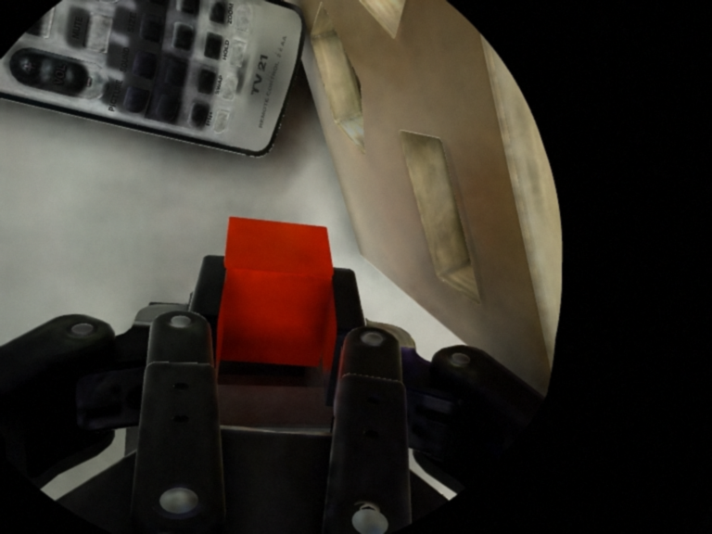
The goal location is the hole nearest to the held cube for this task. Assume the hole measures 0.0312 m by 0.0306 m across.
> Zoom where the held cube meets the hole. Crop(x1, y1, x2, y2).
crop(160, 160, 430, 430)
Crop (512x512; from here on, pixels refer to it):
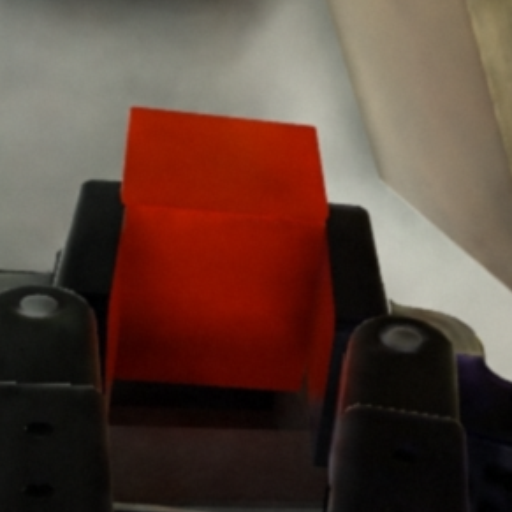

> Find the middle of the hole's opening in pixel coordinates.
(198, 386)

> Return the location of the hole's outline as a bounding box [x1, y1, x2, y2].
[95, 346, 312, 431]

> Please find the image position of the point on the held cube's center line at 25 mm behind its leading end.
(223, 189)

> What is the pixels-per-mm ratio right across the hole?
6.5

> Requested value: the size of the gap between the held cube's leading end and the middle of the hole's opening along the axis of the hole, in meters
0.009 m

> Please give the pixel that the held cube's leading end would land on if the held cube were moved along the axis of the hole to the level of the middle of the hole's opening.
(198, 380)

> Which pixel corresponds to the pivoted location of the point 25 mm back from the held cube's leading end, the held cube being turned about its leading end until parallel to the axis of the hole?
(220, 171)

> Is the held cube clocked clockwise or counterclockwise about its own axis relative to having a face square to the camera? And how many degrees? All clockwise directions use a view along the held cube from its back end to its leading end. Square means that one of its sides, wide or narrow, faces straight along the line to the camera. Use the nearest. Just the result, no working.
Counterclockwise, 5°

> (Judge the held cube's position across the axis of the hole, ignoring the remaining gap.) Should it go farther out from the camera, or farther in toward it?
Farther in toward the camera, 3 mm.

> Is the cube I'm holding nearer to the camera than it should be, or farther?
It's farther than it should be.

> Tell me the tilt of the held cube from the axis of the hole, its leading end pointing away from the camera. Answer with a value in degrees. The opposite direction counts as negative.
17

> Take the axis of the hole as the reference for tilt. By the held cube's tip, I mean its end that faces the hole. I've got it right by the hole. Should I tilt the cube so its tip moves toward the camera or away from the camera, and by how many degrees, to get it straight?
Tip toward the camera, 17°

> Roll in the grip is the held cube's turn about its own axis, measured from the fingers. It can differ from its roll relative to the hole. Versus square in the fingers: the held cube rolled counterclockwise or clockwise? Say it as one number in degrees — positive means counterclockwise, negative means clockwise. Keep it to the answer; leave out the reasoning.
2

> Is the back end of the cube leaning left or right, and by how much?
Right, 2°

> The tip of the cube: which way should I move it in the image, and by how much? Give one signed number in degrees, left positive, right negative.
-2°

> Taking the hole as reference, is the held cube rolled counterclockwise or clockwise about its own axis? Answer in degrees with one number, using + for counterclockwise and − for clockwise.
-4
